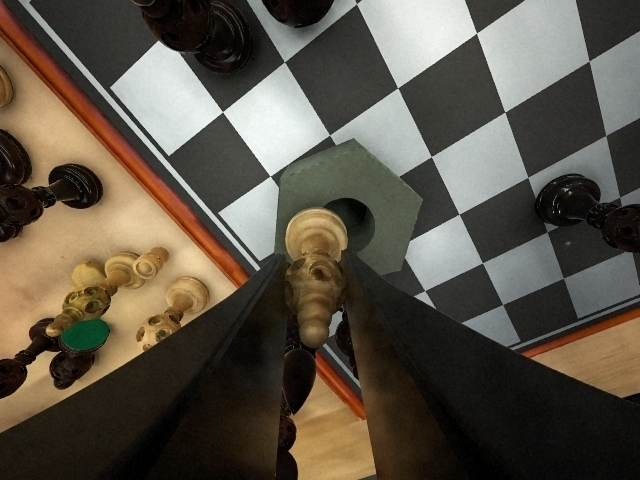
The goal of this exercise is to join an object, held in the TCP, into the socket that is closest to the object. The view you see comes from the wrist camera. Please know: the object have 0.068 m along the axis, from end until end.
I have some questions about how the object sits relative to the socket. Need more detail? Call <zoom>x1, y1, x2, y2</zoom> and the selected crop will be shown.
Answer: <zoom>220, 180, 430, 390</zoom>
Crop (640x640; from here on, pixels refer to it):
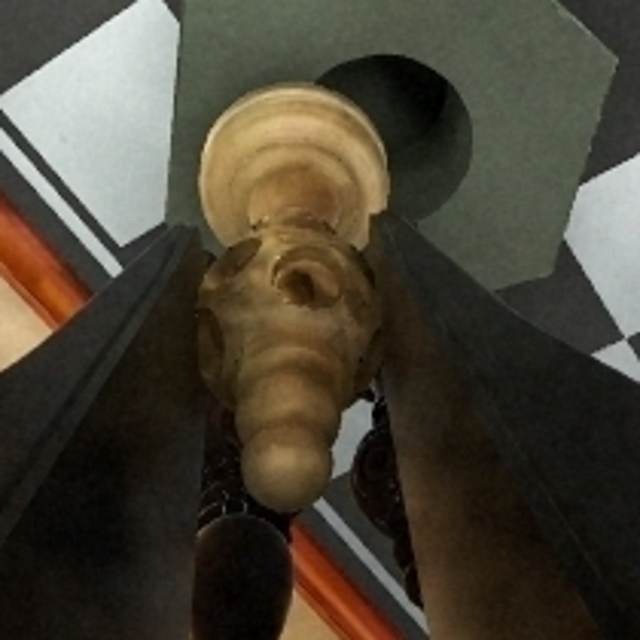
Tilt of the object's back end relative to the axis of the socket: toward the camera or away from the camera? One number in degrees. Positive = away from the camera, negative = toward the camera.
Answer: 0
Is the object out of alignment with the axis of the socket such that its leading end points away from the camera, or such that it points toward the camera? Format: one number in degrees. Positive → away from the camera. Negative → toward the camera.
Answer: 0
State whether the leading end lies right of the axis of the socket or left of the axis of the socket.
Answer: left
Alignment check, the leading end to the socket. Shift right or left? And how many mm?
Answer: 13 mm right
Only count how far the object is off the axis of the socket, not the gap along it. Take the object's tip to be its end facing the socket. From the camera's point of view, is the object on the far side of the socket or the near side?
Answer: The far side
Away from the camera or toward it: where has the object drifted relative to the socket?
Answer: Away from it
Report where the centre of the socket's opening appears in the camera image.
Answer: (380, 146)
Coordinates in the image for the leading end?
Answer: (296, 167)
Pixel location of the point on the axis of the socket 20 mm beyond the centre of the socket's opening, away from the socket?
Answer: (389, 203)
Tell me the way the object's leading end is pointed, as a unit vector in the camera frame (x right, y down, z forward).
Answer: [0.01, -0.43, 0.90]
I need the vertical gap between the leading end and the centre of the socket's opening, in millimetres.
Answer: 5
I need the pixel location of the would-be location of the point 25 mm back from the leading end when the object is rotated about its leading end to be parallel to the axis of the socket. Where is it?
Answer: (290, 249)
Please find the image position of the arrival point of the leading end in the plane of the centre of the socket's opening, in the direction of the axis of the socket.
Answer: (296, 156)
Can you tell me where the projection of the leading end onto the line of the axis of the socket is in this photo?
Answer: (382, 157)
